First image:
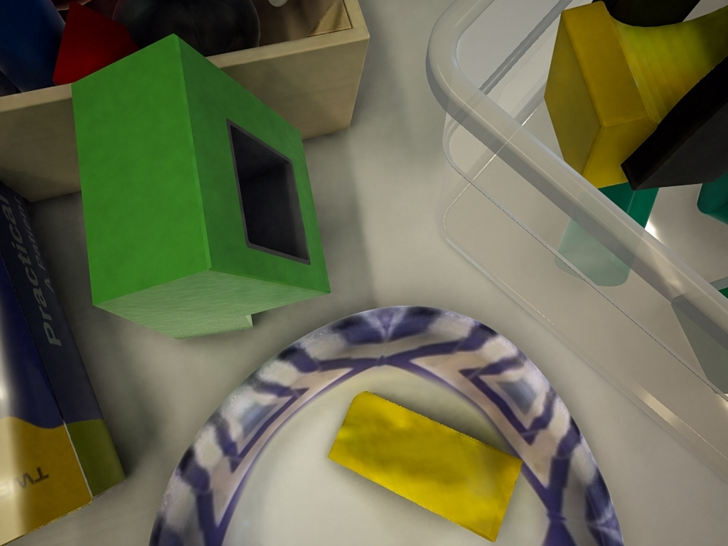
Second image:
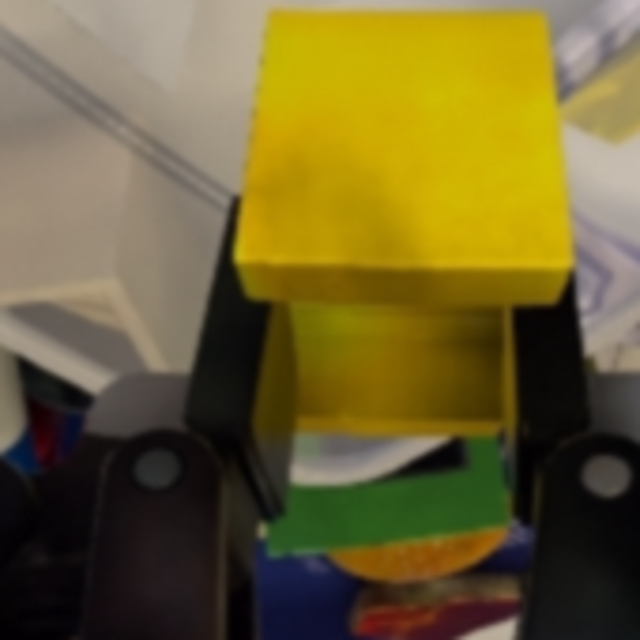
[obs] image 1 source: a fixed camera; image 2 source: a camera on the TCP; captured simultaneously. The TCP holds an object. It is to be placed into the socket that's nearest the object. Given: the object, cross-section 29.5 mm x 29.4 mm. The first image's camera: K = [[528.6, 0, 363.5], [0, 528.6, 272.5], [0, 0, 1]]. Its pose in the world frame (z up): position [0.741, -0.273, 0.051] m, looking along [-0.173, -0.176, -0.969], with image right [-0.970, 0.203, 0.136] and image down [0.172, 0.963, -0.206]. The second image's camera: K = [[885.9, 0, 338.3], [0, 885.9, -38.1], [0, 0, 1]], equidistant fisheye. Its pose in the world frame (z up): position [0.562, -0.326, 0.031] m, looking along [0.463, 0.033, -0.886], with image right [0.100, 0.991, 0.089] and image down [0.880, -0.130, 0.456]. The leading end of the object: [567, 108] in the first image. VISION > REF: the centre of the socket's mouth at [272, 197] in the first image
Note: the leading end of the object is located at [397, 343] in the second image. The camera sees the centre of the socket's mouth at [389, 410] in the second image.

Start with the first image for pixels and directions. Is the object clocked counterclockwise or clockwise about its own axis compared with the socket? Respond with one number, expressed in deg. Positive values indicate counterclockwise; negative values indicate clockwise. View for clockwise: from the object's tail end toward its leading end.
-9

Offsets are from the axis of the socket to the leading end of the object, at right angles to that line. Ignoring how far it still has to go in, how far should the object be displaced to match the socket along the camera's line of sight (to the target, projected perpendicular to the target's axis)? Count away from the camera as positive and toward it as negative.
-3.5 mm

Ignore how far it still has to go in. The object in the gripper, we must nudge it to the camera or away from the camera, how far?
To the camera, 3.5 mm.

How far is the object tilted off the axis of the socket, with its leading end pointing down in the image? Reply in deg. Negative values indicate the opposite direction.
-6

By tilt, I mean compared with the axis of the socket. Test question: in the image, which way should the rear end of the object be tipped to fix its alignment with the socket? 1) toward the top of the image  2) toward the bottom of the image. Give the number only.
1

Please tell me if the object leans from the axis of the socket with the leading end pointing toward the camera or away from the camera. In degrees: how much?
toward, 10 degrees

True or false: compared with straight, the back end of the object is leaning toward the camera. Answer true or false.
false
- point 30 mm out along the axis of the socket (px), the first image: [376, 161]
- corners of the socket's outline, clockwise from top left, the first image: [229, 124], [290, 162], [308, 260], [248, 242]
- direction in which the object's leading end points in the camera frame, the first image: [-0.97, 0.20, 0.13]
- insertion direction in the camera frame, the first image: [-0.91, 0.25, 0.32]
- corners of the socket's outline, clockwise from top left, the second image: [315, 353], [446, 337], [464, 464], [329, 481]
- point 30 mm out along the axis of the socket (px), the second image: [390, 398]
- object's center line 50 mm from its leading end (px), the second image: [404, 171]
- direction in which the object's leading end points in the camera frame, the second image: [0.04, 0.71, 0.71]
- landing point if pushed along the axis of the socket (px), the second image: [391, 391]
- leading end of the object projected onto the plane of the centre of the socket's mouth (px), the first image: [280, 205]
